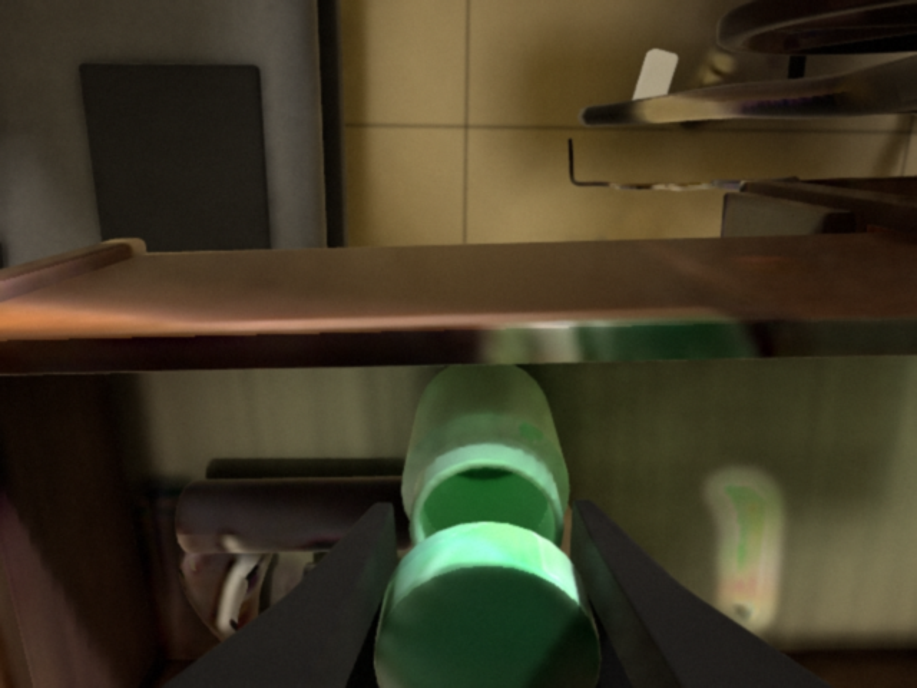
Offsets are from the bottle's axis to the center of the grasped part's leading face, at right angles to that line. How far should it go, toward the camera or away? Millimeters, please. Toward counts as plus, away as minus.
+5.1 mm
